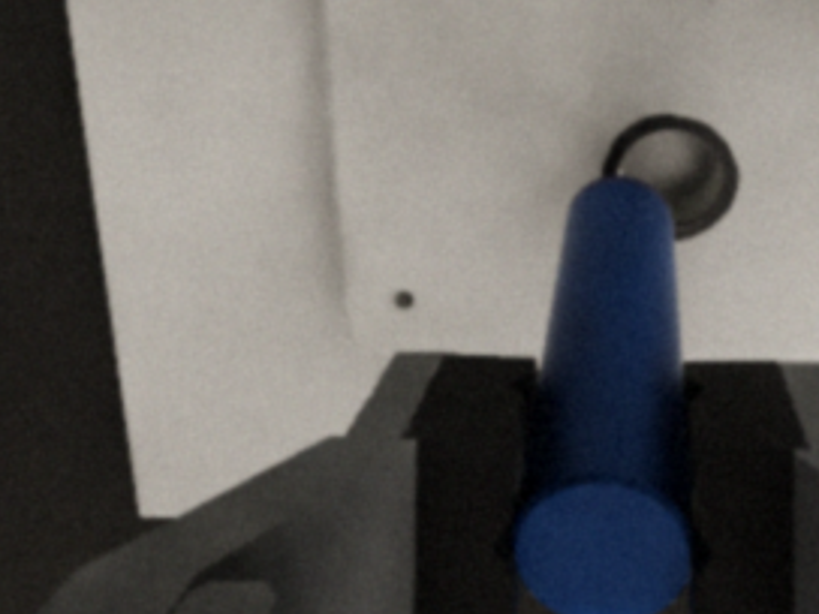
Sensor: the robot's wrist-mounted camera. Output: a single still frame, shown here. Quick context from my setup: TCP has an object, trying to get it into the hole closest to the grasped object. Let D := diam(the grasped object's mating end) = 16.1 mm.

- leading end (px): (619, 222)
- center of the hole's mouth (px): (670, 179)
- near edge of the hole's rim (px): (669, 129)
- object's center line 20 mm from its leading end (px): (614, 313)
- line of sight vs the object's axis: 32°
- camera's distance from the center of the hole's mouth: 13.0 cm
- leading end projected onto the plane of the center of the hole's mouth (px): (620, 188)
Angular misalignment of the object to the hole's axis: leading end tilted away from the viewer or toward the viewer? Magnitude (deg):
0°
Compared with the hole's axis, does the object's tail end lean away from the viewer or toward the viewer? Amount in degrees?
0°
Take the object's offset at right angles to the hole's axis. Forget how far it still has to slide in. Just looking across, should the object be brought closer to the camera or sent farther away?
closer
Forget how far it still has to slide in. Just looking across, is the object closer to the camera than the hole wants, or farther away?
farther away
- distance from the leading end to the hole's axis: 0.8 cm
